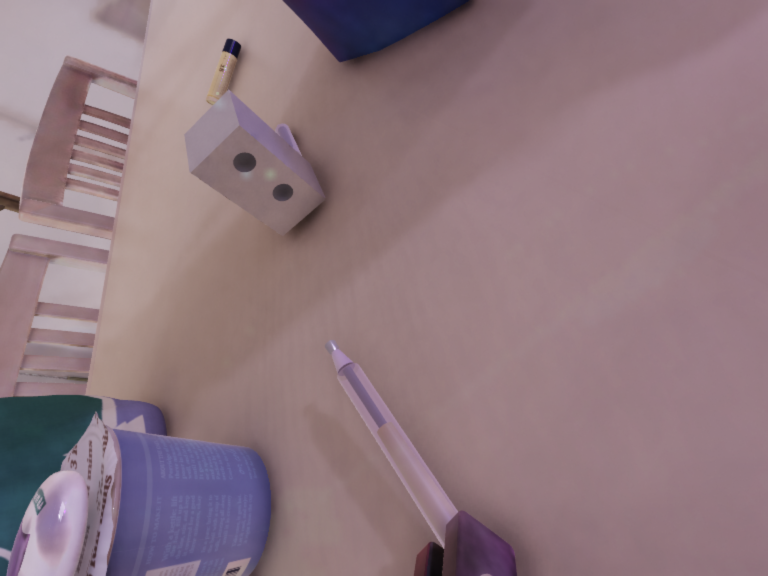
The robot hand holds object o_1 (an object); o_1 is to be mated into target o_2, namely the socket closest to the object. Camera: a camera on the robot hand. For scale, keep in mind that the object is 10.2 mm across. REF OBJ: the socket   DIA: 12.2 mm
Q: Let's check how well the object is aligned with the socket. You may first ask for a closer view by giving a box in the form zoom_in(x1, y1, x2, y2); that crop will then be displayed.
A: zoom_in(110, 140, 440, 470)
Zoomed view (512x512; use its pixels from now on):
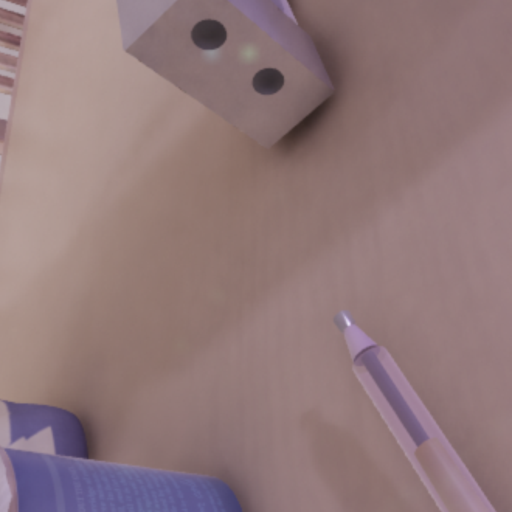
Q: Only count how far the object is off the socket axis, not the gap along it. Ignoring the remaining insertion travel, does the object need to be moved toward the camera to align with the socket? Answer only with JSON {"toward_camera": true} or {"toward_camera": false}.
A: {"toward_camera": false}
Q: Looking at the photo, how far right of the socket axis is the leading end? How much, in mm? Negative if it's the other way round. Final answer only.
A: -2.7
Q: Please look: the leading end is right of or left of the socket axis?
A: left
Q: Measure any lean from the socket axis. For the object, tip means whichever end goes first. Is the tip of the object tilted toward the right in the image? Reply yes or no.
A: no
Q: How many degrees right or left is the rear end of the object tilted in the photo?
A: 12° right.
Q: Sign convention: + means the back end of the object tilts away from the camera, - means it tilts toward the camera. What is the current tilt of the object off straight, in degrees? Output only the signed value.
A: +2
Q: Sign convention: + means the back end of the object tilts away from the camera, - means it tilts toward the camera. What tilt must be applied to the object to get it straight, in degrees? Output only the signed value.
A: -2
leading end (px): (341,316)
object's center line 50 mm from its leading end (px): (439,467)
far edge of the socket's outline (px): (272,94)
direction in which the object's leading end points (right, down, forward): [-0.53, -0.64, 0.56]
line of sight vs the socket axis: 36°
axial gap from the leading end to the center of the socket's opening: 117.6 mm
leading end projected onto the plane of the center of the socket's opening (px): (258,75)
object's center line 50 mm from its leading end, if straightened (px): (399,485)
